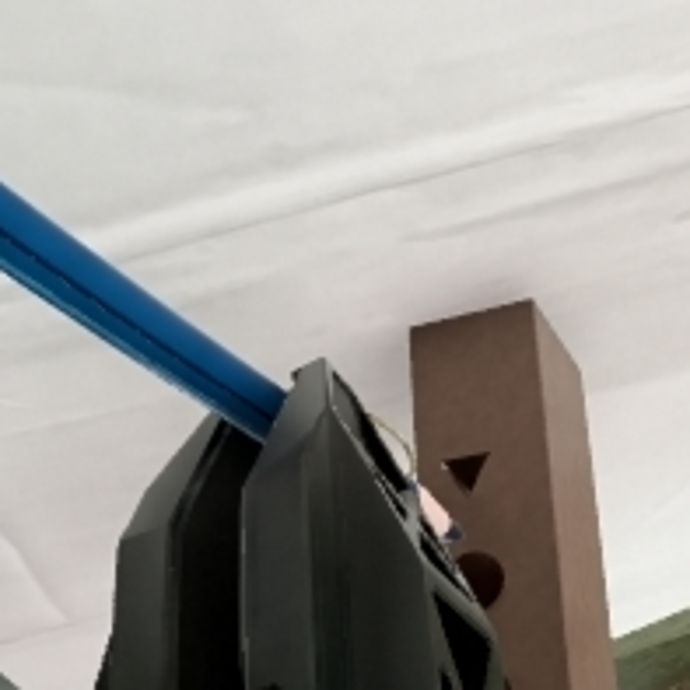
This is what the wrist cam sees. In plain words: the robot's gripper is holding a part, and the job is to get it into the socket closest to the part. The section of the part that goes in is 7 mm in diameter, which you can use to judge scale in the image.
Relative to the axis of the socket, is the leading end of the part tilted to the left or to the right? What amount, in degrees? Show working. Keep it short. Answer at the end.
Leading end at (459, 537)
50 mm back along its center line: (296, 431)
If it were straight, that would be at (322, 422)
The difference has a component of 26.9 px to the left
At about 7.36 px/mm, that's 26.9 / 7.36 = 3.7 mm
Its back end leans asin(3.7 / 50) = 4° that way, so its leading end points to the right
Final answer: Right, 4 degrees

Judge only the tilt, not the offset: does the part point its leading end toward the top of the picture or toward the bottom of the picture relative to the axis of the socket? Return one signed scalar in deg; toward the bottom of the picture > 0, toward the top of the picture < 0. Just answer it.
-1

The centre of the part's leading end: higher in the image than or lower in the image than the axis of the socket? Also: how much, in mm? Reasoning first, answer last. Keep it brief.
Leading end at (459, 537), socket at (473, 581)
Gap along the axis ≈ 14.3 mm
Pushed straight in, it lands at (488, 561)
Its miss has a component of 18.2 px toward the top of the picture
Scale that way ≈ 5.7 px/mm
Offset = 18.2 / 5.7 = 3.2 mm
Final answer: Higher, 3.2 mm
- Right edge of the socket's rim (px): (504, 577)
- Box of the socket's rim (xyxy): [442, 551, 504, 612]
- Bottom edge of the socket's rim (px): (474, 612)
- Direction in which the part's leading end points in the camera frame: [0.46, 0.52, 0.72]
